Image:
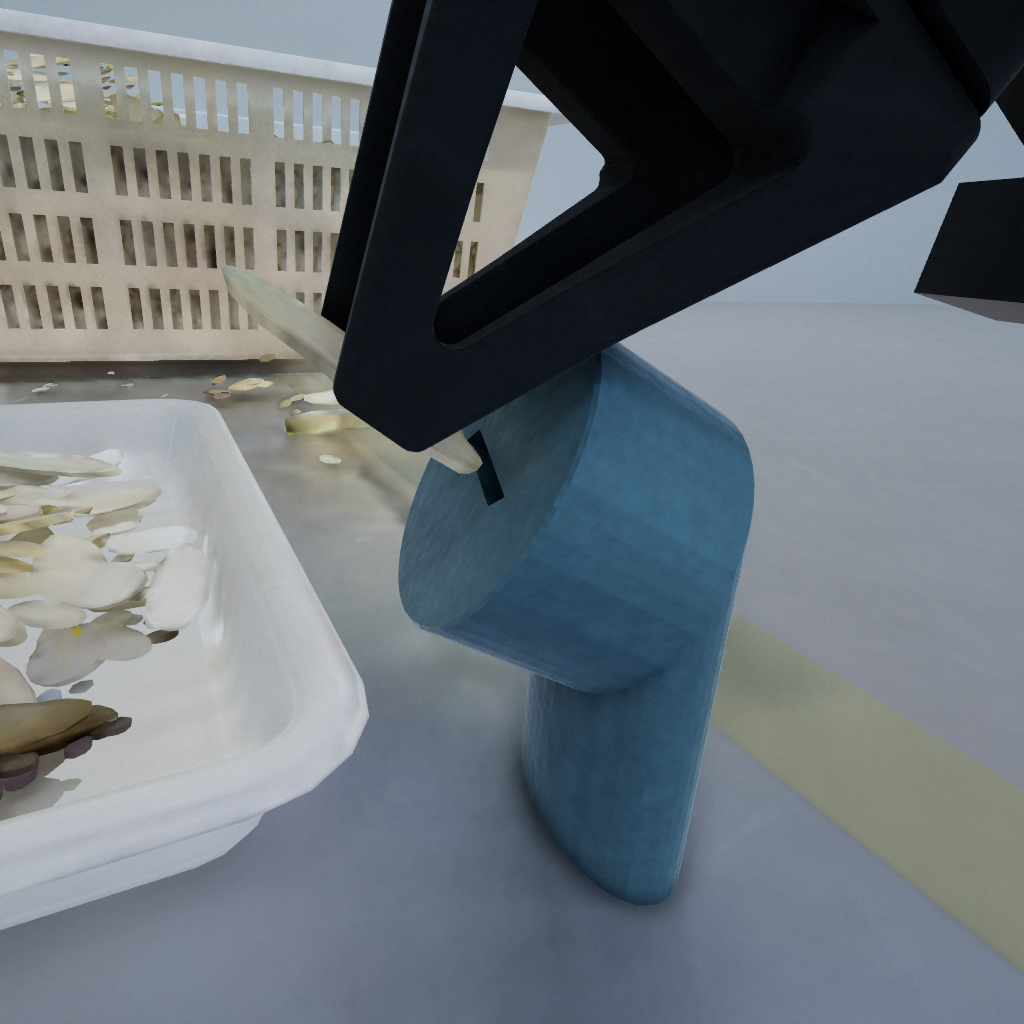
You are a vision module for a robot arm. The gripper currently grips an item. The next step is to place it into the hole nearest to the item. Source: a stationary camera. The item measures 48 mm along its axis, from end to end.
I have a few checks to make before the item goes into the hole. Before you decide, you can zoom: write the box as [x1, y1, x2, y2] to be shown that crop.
[40, 80, 590, 630]
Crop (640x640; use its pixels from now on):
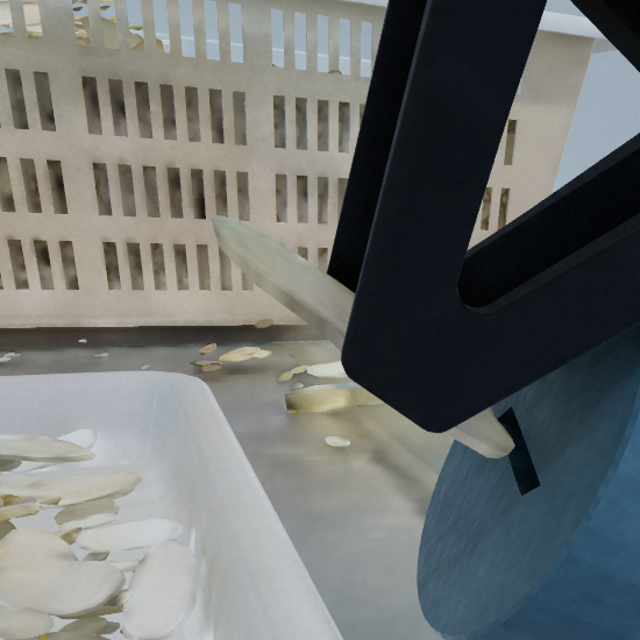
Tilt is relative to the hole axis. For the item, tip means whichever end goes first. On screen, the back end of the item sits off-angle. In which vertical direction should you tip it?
Down
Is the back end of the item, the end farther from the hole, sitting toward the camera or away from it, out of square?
Toward the camera
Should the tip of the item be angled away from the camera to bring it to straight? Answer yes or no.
no
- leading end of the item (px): [509, 445]
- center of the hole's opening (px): [516, 448]
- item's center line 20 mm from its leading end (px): [401, 363]
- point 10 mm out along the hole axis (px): [458, 418]
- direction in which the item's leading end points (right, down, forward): [0.70, 0.51, 0.51]
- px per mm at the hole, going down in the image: 6.9
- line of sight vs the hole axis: 68°
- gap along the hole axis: 1.3 mm
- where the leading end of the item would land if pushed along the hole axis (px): [516, 449]
